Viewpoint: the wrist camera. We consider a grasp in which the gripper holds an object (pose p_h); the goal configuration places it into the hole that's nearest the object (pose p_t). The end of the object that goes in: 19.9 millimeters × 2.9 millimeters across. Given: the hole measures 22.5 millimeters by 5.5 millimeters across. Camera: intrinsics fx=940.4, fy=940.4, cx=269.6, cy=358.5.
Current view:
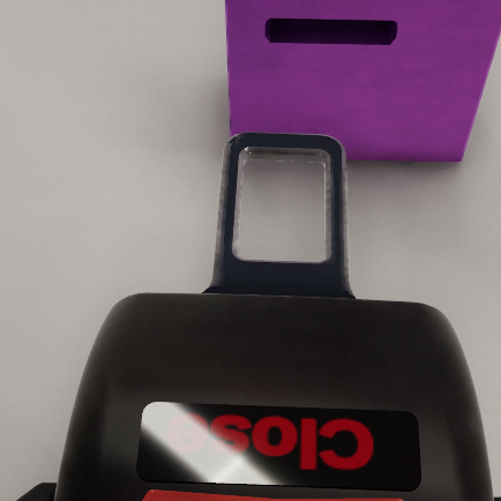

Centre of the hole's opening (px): (330, 31)
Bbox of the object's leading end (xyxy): [231, 129, 339, 145]
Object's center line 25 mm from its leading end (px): (281, 250)
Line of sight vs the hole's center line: 44°
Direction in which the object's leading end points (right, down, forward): [0.03, -0.81, 0.58]
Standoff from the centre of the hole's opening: 19.5 mm
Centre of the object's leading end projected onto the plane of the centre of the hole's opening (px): (285, 49)
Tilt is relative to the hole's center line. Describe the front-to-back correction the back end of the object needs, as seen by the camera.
Leaning away from the camera
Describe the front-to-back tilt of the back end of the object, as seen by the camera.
Leaning toward the camera
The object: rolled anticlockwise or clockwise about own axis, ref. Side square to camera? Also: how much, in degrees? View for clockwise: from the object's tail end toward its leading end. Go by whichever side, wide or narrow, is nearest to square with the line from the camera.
1° clockwise
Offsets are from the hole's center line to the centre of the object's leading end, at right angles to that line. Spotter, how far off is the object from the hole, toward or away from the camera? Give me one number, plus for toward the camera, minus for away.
-3.9 mm
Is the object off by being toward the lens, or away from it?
Away from the lens, 3.9 mm.
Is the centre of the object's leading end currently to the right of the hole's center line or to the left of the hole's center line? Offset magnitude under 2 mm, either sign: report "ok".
Left
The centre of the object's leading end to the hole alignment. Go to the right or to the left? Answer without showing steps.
Right
